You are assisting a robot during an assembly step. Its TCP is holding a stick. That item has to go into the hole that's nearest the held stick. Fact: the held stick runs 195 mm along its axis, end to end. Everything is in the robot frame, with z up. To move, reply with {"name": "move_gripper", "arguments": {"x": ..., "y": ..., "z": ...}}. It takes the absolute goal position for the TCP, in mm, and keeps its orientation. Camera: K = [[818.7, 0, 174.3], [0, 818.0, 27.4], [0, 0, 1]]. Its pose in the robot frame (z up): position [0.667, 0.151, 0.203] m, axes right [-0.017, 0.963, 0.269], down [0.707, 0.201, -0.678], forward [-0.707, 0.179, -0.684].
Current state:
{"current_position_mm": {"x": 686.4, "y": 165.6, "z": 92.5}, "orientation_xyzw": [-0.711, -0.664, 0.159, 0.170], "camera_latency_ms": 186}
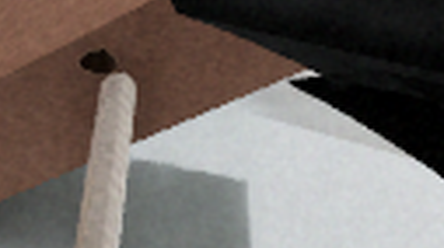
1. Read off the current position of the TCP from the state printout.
{"x": 686.4, "y": 165.6, "z": 92.5}
